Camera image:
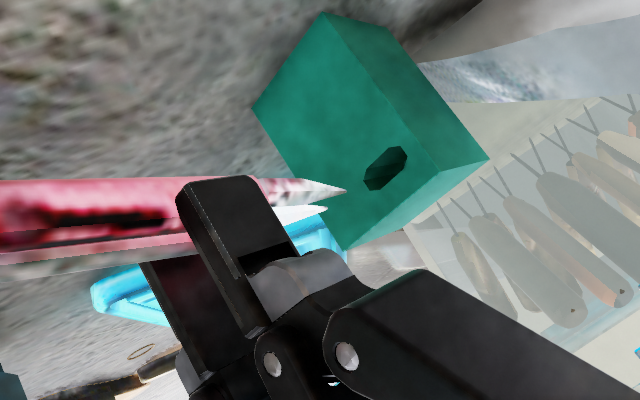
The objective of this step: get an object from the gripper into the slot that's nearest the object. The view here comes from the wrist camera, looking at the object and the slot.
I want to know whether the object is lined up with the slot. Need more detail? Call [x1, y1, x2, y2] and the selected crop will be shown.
[220, 70, 440, 290]
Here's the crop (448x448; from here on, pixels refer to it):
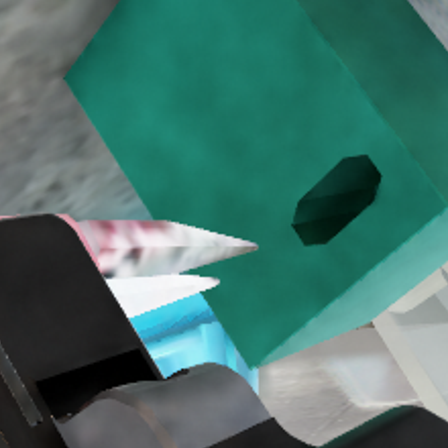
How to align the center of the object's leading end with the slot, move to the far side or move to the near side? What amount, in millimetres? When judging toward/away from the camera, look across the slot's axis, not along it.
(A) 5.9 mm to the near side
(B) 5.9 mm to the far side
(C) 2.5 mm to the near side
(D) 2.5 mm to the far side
A
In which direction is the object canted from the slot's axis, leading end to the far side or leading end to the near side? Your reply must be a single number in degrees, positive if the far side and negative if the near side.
-2
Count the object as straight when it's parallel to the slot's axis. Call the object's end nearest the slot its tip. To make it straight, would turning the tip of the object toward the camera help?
No
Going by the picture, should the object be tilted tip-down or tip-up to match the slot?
tip-up
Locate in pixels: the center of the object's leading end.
(236, 264)
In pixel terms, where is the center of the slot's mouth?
(334, 201)
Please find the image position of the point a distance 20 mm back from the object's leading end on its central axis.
(154, 270)
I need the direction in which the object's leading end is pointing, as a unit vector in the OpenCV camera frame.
[0.67, -0.05, 0.74]
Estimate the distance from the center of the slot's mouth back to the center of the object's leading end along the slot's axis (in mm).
26.3 mm
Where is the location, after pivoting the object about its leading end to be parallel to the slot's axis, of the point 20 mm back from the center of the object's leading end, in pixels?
(160, 283)
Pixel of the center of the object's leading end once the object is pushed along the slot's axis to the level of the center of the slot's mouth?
(317, 243)
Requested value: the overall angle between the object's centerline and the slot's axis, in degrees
7°
